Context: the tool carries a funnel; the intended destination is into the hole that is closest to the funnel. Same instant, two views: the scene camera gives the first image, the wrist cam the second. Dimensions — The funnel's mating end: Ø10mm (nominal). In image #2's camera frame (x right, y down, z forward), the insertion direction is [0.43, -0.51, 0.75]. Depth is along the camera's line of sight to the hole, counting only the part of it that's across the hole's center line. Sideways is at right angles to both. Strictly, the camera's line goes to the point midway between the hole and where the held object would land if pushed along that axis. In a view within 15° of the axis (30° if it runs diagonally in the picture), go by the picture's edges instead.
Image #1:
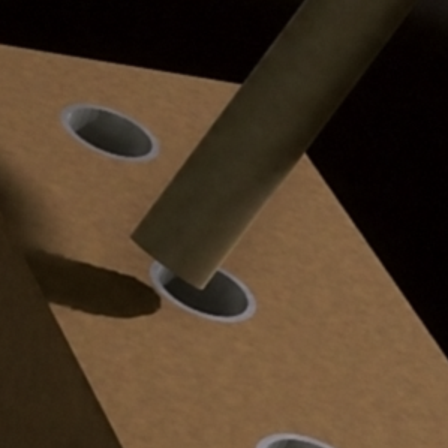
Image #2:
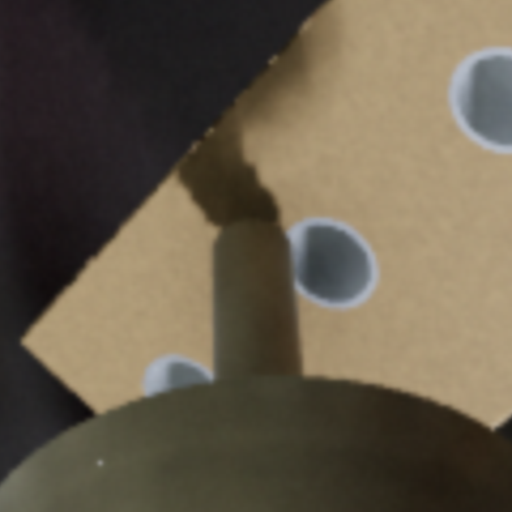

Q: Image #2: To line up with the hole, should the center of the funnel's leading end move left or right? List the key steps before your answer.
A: Leading end at [252, 252], hole at [328, 263]
Gap along the axis ≈ 4.8 mm
Pushed straight in, it lands at [267, 234]
Its miss has a component of 66.4 px left
Scale that way ≈ 8.06 px/mm
Offset = 66.4 / 8.06 = 8.2 mm
=> Right

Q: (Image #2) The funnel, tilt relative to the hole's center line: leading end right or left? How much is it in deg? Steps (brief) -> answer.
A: Leading end at [252, 252]
30 mm back along its center line: [261, 419]
If it were straight, that would be at [141, 386]
The difference has a component of 114.9 px right
At about 9.33 px/mm, that's 114.9 / 9.33 = 12.3 mm
Its rear end leans asin(12.3 / 30) = 24° that way, so its leading end points left
=> Left, 24°

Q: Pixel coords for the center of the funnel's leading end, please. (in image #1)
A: [166, 262]

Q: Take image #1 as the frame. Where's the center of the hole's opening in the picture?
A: [203, 288]

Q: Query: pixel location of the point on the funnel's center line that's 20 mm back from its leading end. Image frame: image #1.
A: [274, 117]

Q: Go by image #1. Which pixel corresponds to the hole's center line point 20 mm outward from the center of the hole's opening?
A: [267, 142]

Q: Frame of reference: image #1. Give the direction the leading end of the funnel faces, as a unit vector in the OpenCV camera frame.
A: [-0.60, 0.80, 0.03]

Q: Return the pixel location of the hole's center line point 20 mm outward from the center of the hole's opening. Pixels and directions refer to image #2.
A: [265, 349]

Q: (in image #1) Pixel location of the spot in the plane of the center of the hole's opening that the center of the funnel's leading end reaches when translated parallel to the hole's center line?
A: [151, 297]

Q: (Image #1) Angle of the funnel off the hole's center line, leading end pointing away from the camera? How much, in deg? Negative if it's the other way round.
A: -22

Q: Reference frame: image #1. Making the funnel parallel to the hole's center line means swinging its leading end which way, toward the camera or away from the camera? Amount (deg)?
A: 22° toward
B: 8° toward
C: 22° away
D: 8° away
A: C
